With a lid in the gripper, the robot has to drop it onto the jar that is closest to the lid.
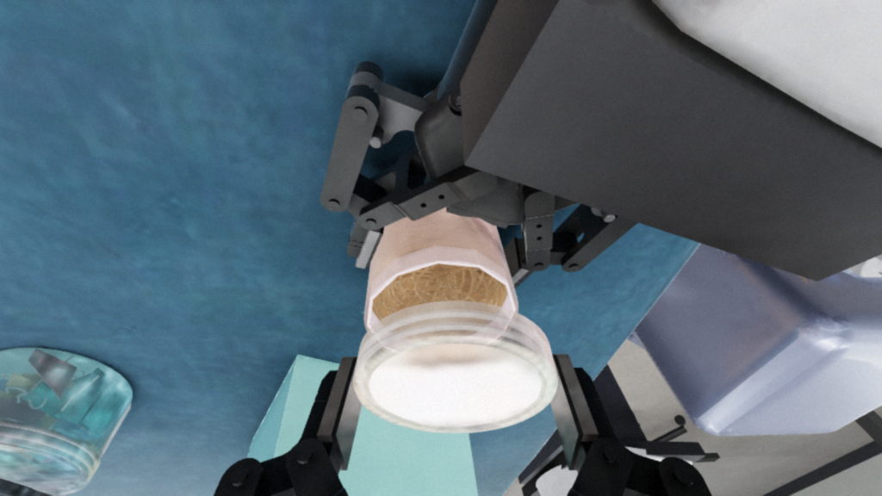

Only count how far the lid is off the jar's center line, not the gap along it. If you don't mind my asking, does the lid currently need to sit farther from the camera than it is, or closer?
farther
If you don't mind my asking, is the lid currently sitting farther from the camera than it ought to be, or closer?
closer
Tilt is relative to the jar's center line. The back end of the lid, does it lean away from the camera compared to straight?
Yes
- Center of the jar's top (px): (439, 317)
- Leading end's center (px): (454, 361)
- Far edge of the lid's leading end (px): (459, 403)
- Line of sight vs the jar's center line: 50°
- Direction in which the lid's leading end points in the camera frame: [0.01, -0.67, 0.74]
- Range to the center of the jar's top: 18.4 cm
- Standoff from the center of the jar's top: 0.0280 m
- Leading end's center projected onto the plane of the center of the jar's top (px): (447, 312)
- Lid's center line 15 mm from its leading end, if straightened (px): (458, 393)
